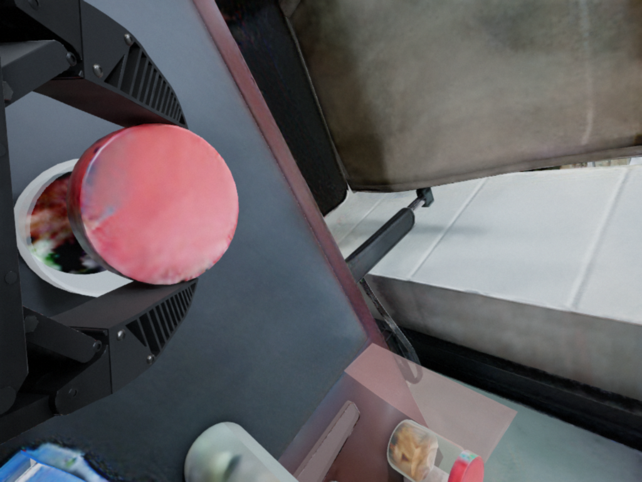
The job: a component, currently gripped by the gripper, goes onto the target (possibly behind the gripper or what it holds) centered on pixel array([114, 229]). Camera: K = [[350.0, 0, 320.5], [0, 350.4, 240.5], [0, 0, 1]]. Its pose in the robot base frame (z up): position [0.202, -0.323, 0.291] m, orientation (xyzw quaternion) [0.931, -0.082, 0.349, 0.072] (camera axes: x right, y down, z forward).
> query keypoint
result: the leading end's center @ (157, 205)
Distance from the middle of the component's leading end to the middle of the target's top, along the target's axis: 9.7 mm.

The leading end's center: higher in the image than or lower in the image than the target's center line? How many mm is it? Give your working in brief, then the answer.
Leading end at (157, 205), target at (114, 229)
Gap along the axis ≈ 9.7 mm
Pushed straight on, it lands at (150, 205)
Its miss has a component of 23.2 px up in the image
Scale that way ≈ 2.12 px/mm
Offset = 23.2 / 2.12 = 10.9 mm
Answer: Higher, 10.9 mm

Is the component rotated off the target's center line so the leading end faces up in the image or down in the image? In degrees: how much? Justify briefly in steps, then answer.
Leading end at (157, 205)
10 mm back along its center line: (167, 205)
If it were straight, that would be at (164, 205)
The difference has a component of 0.0 px down in the image
At about 2.25 px/mm, that's 0.0 / 2.25 = 0.0 mm
Its back end leans asin(0.0 / 10) = 0° that way
Answer: 0 degrees

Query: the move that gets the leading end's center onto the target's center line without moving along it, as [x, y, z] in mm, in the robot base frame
[-17.7, -8.6, 0.0]

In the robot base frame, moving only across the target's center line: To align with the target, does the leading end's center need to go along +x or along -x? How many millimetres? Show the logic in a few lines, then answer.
Move right ≈ -16.3 mm, along [0.99, -0.14, 0.00]
Move down in the image ≈ 11.0 mm, along [-0.14, -0.99, 0.00]
x: -16.3 × 0.99 + 11.0 × -0.14 = -17.7 mm
Answer: -x, 17.7 mm

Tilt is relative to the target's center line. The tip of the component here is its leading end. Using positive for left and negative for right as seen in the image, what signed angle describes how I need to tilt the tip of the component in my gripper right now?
-8°

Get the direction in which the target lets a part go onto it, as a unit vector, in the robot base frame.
[0.00, 0.00, -1.00]

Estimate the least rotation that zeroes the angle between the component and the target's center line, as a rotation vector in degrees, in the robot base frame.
[-1, -8, 0]
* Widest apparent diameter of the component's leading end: 159 px
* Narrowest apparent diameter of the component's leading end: 150 px
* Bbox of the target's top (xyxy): [25, 160, 182, 297]
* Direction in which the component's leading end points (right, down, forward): [-0.76, -0.07, 0.65]
